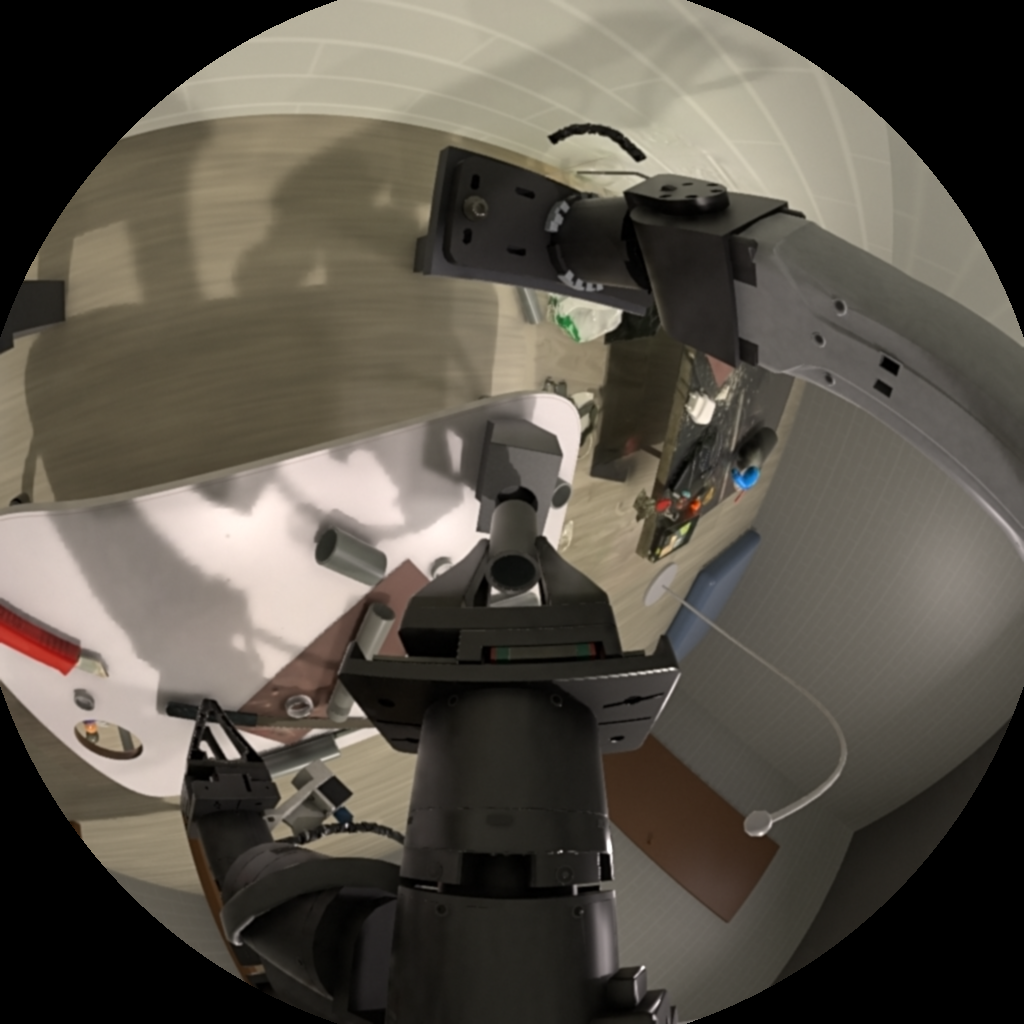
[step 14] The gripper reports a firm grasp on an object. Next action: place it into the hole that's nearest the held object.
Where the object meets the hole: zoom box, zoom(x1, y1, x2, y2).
zoom(430, 440, 590, 600)
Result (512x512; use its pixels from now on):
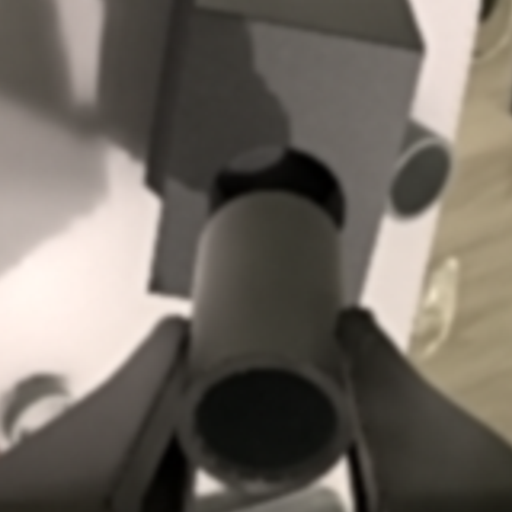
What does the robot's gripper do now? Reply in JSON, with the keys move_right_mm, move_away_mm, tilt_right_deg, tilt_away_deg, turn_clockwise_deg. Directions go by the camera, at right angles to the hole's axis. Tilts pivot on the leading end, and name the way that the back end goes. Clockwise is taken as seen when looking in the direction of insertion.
{"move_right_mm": 0.9, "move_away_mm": 2.4, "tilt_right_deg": 1, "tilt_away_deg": 0, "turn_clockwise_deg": 0}
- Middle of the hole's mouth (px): (276, 210)
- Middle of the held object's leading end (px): (271, 255)
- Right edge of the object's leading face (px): (343, 256)
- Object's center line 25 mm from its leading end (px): (268, 331)
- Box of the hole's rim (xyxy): [206, 146, 346, 270]
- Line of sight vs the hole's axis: 28 deg
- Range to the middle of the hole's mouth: 23.5 cm
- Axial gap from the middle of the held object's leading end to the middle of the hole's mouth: 22.1 mm
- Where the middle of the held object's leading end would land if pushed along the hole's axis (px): (271, 199)
